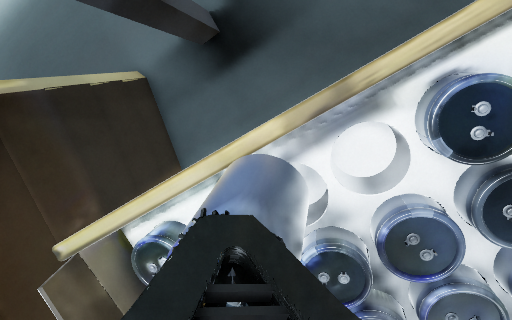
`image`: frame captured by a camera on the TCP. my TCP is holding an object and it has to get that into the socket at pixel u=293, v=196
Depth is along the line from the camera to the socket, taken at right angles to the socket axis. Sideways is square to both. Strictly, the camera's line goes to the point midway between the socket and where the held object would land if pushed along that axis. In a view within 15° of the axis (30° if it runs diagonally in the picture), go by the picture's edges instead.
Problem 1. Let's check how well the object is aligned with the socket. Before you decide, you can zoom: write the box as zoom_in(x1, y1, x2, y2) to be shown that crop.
zoom_in(140, 20, 440, 320)
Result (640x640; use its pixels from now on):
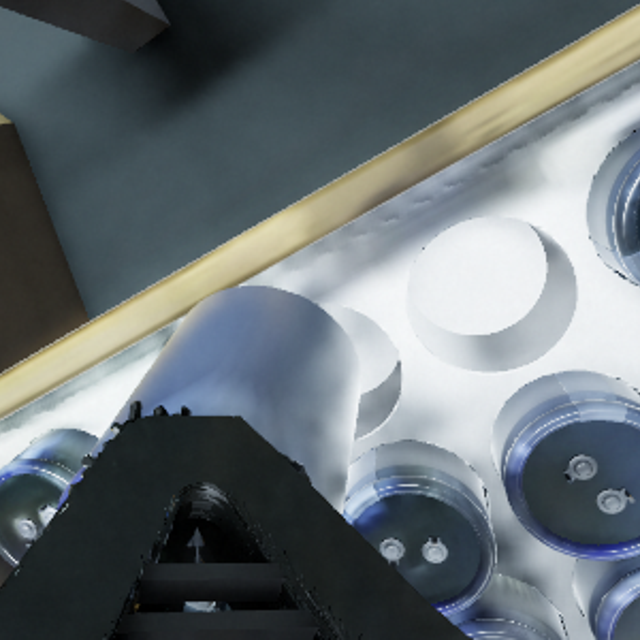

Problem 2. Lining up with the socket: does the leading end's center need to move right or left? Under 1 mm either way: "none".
Right

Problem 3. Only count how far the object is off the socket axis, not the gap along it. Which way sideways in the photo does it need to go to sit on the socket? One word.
right

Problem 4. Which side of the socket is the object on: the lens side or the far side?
the lens side

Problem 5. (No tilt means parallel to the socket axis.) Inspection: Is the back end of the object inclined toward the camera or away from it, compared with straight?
The back end is inclined 12° away from the camera.

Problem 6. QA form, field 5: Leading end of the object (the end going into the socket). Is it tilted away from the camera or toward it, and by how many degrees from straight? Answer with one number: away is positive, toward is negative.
-12°

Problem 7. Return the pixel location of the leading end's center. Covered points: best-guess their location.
[265, 369]

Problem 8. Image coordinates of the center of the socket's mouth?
[326, 375]

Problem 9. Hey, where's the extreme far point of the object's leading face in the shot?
[236, 436]

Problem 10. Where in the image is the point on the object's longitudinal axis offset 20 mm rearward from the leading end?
[240, 431]

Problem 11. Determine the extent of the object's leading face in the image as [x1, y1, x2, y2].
[174, 283, 361, 445]

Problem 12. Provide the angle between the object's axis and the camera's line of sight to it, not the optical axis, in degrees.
35

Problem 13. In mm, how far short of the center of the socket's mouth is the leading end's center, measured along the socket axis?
42.4 mm

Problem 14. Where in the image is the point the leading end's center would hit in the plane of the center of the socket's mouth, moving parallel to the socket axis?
[298, 315]
